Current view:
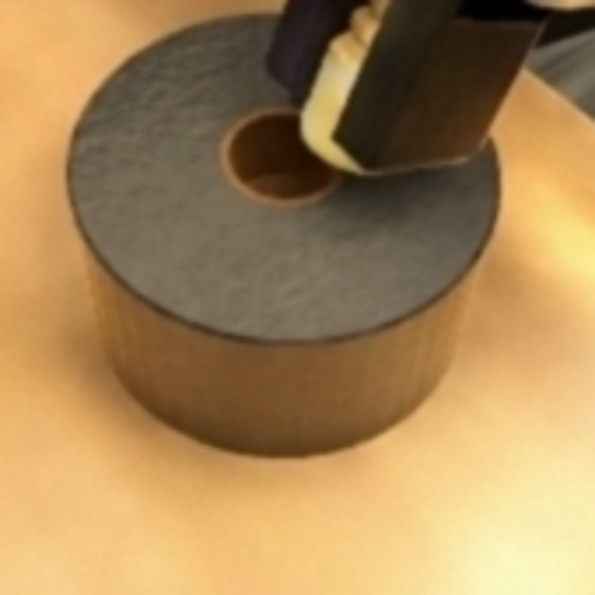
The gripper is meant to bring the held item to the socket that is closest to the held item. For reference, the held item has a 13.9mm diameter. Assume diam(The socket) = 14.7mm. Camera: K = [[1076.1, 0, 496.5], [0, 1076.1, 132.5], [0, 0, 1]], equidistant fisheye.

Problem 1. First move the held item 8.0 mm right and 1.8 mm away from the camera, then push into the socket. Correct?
No. That move goes the wrong way. Tilt the held item's top 14° left and 18° toward the camera, pivoting on its lower end. Move the held item 8.0 mm left and 1.8 mm away from the camera. Then slide it straight in.

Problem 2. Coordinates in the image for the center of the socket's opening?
(285, 154)

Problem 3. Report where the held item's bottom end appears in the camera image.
(349, 145)

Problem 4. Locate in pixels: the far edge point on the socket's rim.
(290, 113)

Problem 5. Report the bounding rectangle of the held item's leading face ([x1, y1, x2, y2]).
[298, 115, 400, 178]

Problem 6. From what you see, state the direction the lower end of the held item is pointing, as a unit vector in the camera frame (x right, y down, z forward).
[-0.39, 0.82, 0.41]

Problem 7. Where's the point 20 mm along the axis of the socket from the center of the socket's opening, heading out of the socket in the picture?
(293, 40)

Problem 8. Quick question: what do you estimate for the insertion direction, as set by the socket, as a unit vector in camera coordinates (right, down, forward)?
[-0.19, 0.68, 0.71]

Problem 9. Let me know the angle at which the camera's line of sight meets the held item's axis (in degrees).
62°

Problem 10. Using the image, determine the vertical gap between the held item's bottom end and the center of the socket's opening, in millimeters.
4.9 mm
